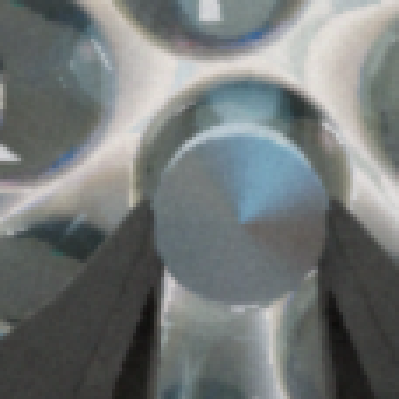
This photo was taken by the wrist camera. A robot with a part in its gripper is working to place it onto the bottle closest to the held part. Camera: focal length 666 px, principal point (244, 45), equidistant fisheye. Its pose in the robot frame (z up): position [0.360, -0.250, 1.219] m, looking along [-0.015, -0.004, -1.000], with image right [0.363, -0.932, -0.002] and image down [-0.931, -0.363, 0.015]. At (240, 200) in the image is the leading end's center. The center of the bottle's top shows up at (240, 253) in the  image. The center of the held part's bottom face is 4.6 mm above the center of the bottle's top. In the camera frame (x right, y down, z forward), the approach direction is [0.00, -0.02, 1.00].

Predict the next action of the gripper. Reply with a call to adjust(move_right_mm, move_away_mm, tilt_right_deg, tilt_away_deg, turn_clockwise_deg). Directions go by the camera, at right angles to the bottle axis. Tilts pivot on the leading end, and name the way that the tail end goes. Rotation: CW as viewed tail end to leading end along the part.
adjust(0.4, 11.7, -1, 2, 0)

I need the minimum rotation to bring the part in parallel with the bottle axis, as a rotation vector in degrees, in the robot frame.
[0, -2, 0]

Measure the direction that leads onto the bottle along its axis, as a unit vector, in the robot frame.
[0.00, 0.00, -1.00]

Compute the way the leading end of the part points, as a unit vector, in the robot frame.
[-0.03, 0.00, -1.00]

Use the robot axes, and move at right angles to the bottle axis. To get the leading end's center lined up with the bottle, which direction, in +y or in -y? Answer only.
-y
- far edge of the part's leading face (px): (237, 274)
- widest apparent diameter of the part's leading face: 156 px
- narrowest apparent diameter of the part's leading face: 150 px
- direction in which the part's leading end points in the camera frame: [-0.01, 0.01, 1.00]
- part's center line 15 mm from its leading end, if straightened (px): (239, 223)
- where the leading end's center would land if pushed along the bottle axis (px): (240, 194)
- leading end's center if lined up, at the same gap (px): (240, 261)
